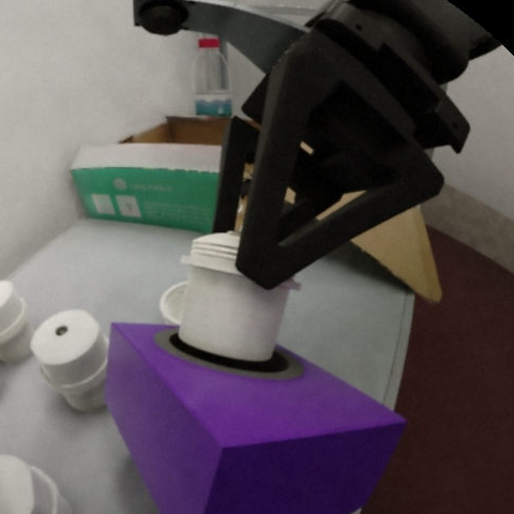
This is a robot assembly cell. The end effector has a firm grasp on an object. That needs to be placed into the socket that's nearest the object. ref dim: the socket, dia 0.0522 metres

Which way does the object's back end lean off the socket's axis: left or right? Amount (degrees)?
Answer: Right, 1°

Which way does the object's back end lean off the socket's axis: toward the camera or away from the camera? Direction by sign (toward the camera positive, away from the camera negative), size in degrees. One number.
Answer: -2

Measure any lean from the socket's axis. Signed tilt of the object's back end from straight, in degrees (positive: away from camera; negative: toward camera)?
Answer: +2°
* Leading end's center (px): [225, 345]
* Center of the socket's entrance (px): [230, 349]
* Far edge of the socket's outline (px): [232, 336]
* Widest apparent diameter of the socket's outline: 124 px
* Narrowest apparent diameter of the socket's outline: 31 px
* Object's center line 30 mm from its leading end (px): [240, 275]
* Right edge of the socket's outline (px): [289, 363]
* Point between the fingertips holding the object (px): [232, 273]
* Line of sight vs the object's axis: 78°
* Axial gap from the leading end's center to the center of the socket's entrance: 1.2 mm
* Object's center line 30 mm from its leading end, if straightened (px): [239, 275]
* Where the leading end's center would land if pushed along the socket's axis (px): [224, 348]
